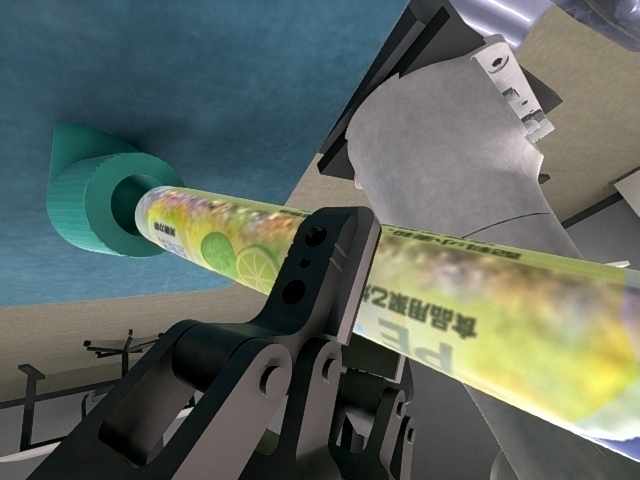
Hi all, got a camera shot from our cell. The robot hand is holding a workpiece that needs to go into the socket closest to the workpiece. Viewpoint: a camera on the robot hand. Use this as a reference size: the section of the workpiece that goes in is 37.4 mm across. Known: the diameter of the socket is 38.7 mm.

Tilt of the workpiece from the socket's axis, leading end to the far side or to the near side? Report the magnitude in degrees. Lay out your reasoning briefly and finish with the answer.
Leading end at x=164, y=214
50 mm back along its center line: x=208, y=228
If it were straight, that would be at x=217, y=216
The difference has a component of 8.5 px to the near side
At about 1.57 px/mm, that's 8.5 / 1.57 = 5.4 mm
Its back end leans asin(5.4 / 50) = 6° that way, so its leading end points to the far side
Answer: far side, 6°

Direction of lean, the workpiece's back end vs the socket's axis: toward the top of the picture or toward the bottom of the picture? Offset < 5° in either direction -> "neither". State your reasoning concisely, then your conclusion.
Leading end at x=164, y=214
50 mm back along its center line: x=208, y=228
If it were straight, that would be at x=217, y=216
The difference has a component of 12.1 px toward the bottom of the picture
At about 1.9 px/mm, that's 12.1 / 1.9 = 6.4 mm
Its back end leans asin(6.4 / 50) = 7° that way, so its leading end points toward the top of the picture
Answer: down

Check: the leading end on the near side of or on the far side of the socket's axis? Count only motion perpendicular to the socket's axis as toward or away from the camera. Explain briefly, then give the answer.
Leading end at x=164, y=214, socket at x=144, y=205
Gap along the axis ≈ 13.0 mm
Pushed straight in, it lands at x=153, y=214
Its miss has a component of 8.6 px to the far side
Scale that way ≈ 1.57 px/mm
Offset = 8.6 / 1.57 = 5.5 mm
Answer: far side

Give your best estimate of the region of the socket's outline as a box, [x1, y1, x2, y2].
[110, 174, 172, 236]

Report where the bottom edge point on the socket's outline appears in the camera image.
x=145, y=236

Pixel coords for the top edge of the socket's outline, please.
x=143, y=174

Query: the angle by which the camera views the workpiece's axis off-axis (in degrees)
26°
